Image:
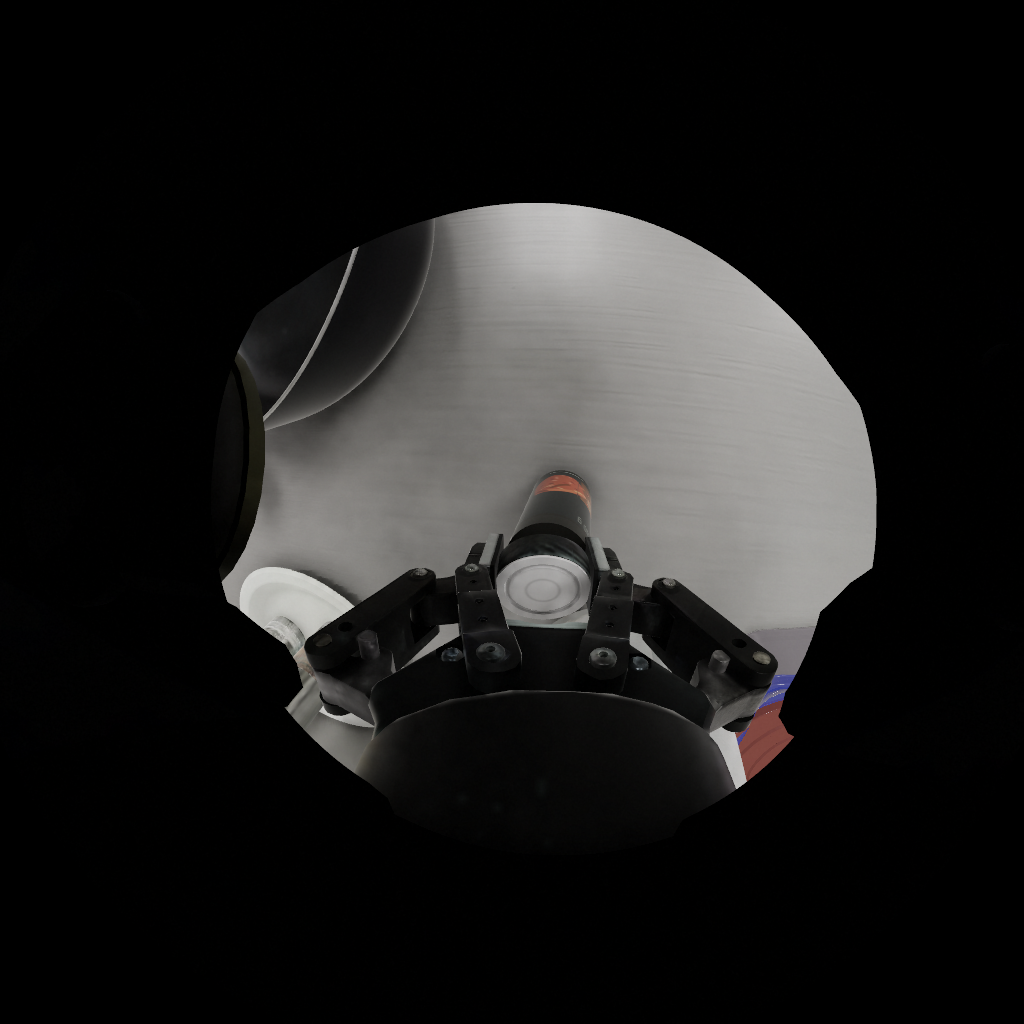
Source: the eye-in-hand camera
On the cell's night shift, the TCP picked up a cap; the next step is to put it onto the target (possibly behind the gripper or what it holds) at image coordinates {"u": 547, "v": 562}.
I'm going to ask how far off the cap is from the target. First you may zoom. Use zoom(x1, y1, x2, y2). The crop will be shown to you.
zoom(490, 480, 640, 630)
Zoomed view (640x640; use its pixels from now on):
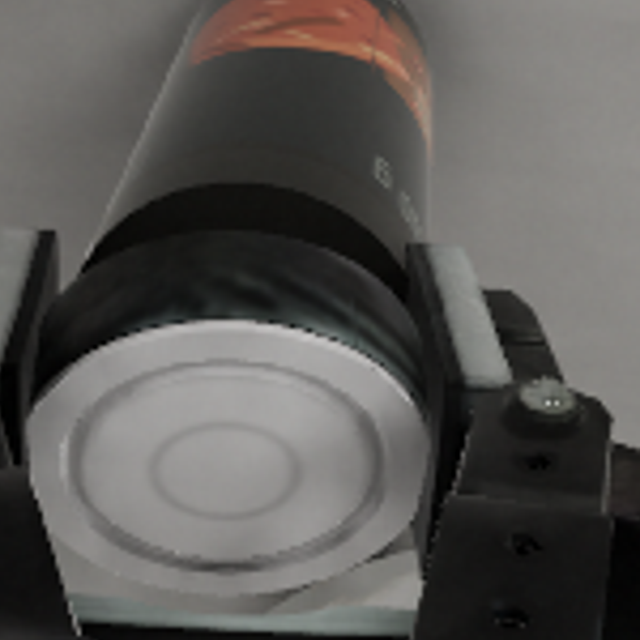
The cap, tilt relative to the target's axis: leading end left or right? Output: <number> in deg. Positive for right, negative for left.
-9
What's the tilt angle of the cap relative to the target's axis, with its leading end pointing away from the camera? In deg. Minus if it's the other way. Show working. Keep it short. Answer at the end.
If it were straight, the cap would be seen about 31° from end-on
It's seen about 47° from end-on
Its tail end leans 47 - 31 = 16° farther from the camera, so its leading end points closer to the camera
=> -16
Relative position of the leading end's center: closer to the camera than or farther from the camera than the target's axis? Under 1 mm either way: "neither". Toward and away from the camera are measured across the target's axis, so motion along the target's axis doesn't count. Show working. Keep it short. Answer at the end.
Leading end at (227, 377), target at (244, 350)
Gap along the axis ≈ 12.2 mm
Pushed straight on, it lands at (240, 321)
Its miss has a component of 27.3 px closer to the camera
Scale that way ≈ 7.99 px/mm
Offset = 27.3 / 7.99 = 3.4 mm
=> Closer
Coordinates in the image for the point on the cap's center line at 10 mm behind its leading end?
(225, 451)
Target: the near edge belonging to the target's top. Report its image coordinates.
(282, 185)
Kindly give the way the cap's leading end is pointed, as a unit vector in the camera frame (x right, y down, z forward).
[0.07, -0.62, 0.78]
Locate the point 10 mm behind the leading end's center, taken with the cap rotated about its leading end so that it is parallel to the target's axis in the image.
(214, 429)
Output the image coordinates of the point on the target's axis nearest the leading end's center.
(231, 407)
